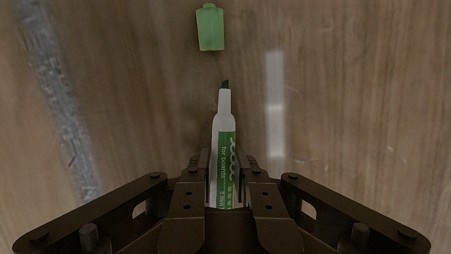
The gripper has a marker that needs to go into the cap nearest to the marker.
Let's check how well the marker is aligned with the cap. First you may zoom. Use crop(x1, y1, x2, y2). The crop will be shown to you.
crop(170, 30, 270, 130)
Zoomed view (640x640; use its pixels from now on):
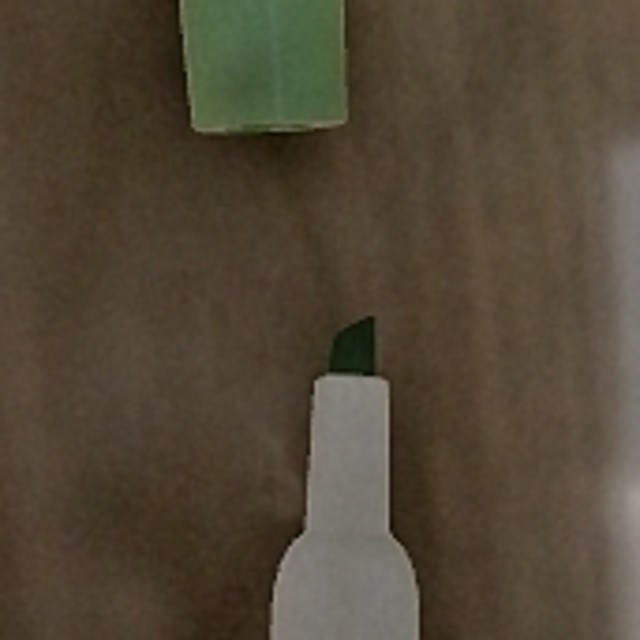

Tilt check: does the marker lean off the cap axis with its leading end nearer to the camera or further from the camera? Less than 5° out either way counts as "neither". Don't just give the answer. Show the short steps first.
If it were straight, the marker would be seen about 94° from end-on
It's seen about 83° from end-on
Its tail end leans 94 - 83 = 11° nearer to the camera, so its leading end points further from the camera
Final answer: Further

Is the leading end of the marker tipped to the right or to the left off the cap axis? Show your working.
Leading end at (361, 316)
30 mm back along its center line: (353, 596)
If it were straight, that would be at (374, 587)
The difference has a component of 22.5 px to the left
At about 8.97 px/mm, that's 22.5 / 8.97 = 2.5 mm
Its tail end leans asin(2.5 / 30) = 5° that way, so its leading end points to the right
Final answer: Right

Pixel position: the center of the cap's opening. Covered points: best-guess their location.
(269, 126)

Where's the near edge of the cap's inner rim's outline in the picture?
(268, 123)

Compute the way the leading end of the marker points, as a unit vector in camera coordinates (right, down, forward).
[0.03, -1.00, -0.10]

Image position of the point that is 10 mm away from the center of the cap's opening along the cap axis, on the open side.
(276, 228)

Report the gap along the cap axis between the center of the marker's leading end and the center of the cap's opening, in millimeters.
19.5

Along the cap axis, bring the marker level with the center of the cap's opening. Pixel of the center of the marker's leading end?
(351, 123)
